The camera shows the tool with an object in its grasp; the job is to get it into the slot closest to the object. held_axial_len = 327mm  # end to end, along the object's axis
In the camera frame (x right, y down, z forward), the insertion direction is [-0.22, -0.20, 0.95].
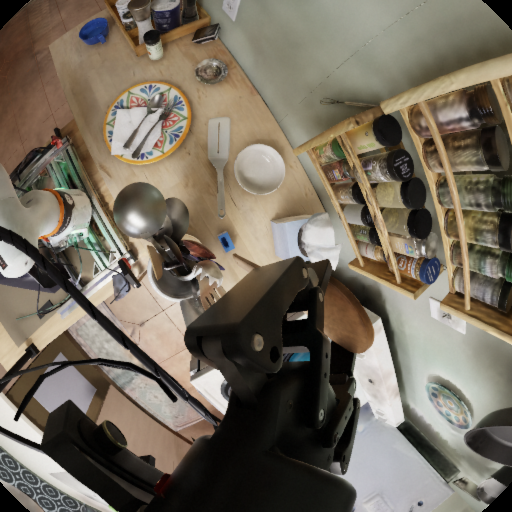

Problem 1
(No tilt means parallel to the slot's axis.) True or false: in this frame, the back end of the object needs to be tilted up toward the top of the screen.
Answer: False
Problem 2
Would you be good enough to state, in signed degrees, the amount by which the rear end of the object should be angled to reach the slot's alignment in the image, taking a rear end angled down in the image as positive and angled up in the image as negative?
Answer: +4°
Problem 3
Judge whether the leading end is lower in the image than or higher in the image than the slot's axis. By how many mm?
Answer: Can't tell exactly from this view: somewhere between 9 mm higher and 3 mm lower. A closer look or another angle would help.
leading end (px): (236, 259)
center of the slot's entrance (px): (225, 242)
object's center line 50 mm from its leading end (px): (243, 263)
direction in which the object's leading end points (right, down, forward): [-0.32, -0.12, 0.94]
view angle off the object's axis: 16 degrees
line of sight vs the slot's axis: 10 degrees
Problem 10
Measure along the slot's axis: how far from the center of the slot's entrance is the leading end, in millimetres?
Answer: Hard to tell from nearly end-on: about 180 to 246 mm. A look from the side would settle it.
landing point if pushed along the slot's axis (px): (224, 242)
